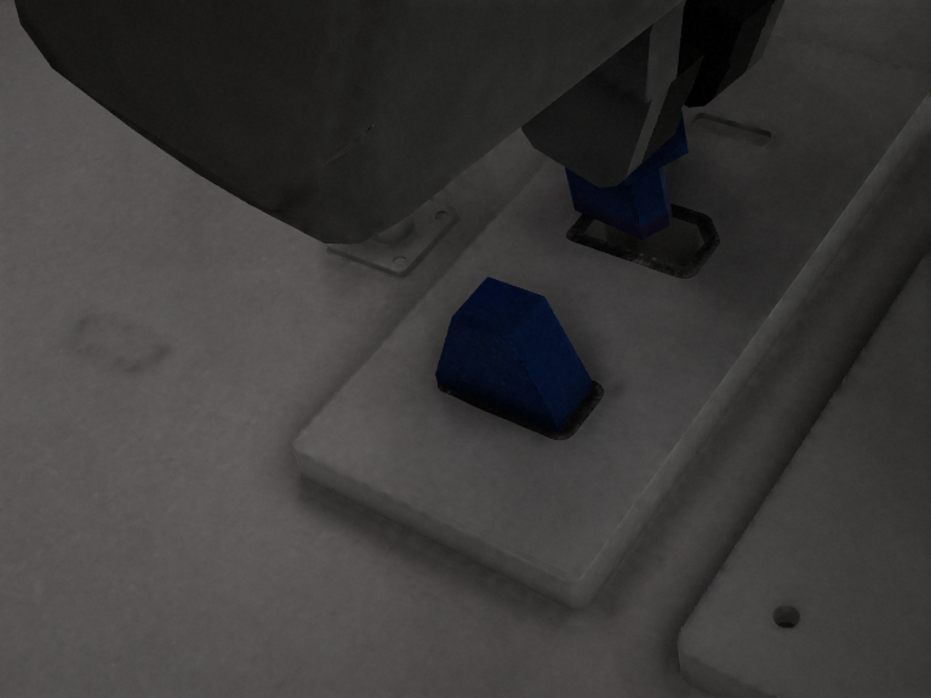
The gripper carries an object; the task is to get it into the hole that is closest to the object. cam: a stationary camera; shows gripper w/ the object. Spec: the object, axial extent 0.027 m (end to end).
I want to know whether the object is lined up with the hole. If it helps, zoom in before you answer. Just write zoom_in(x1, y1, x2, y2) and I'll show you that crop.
zoom_in(490, 70, 780, 360)
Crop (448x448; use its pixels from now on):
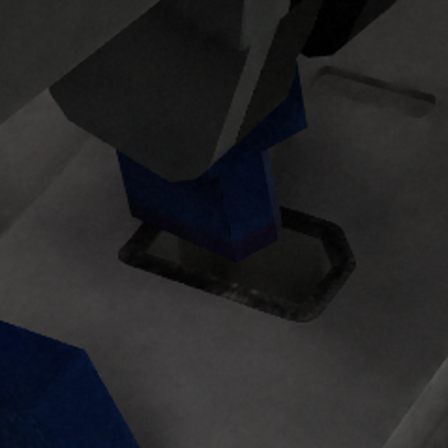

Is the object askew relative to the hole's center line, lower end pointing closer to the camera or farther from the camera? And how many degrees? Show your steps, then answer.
Lower end at (212, 223)
10 mm back along its center line: (194, 137)
If it were straight, that would be at (203, 148)
The difference has a component of 15.1 px farther from the camera
At about 6.45 px/mm, that's 15.1 / 6.45 = 2.3 mm
Its top leans asin(2.3 / 10) = 13° that way, so its lower end points closer to the camera
So: closer, 13 degrees

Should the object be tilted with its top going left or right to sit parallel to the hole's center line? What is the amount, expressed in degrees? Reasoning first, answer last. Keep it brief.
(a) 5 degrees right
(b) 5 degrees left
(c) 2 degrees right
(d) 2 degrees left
Lower end at (212, 223)
10 mm back along its center line: (194, 137)
If it were straight, that would be at (203, 148)
The difference has a component of 7.8 px left
At about 10.06 px/mm, that's 7.8 / 10.06 = 0.8 mm
Its top leans asin(0.8 / 10) = 5° that way, so its lower end points right
So: a

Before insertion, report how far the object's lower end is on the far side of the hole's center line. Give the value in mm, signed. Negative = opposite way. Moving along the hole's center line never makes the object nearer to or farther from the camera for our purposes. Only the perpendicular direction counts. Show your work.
Lower end at (212, 223), hole at (244, 248)
Gap along the axis ≈ 2.6 mm
Pushed straight in, it lands at (215, 241)
Its miss has a component of 10.5 px farther from the camera
Scale that way ≈ 6.55 px/mm
Offset = 10.5 / 6.55 = 1.6 mm
So: +1.6

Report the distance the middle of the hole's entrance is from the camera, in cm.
23.6 cm

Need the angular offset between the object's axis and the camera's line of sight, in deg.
62 degrees

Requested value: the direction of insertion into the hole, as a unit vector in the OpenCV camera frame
[0.17, 0.68, 0.72]

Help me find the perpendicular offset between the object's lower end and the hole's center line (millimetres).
3.3 mm
